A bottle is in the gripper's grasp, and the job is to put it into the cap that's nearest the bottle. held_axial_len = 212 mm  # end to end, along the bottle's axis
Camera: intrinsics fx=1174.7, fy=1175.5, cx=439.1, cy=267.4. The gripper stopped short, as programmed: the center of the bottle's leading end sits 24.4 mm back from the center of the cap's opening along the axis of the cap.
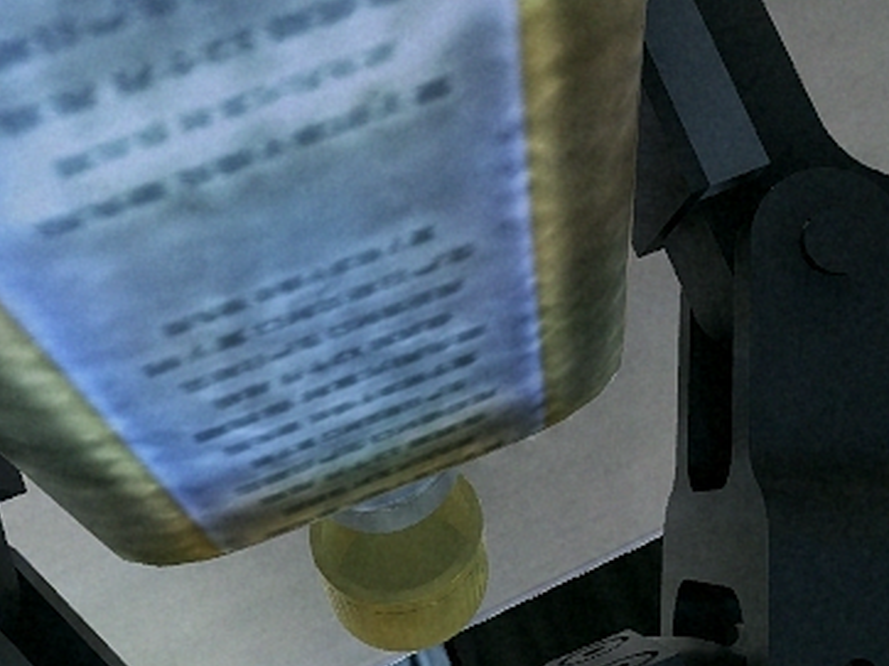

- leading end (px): (381, 455)
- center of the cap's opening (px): (395, 523)
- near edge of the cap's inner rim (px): (410, 589)
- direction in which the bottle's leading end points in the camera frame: [0.11, 0.51, 0.85]
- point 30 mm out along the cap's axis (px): (371, 421)
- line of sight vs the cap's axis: 32.3°
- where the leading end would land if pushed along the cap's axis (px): (400, 537)
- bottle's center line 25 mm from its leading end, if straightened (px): (358, 354)

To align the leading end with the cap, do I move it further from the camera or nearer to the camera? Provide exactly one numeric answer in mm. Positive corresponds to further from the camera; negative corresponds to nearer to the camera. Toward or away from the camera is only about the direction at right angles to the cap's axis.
2.8

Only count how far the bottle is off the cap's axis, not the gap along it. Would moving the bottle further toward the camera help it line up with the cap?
No

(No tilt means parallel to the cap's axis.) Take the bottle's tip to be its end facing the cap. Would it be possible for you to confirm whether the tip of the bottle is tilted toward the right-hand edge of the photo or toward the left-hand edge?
It is tilted toward the right-hand edge.

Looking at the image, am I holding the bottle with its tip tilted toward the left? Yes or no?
No

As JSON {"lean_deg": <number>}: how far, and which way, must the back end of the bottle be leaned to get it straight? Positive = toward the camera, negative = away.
{"lean_deg": -12.3}
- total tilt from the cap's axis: 12.8°
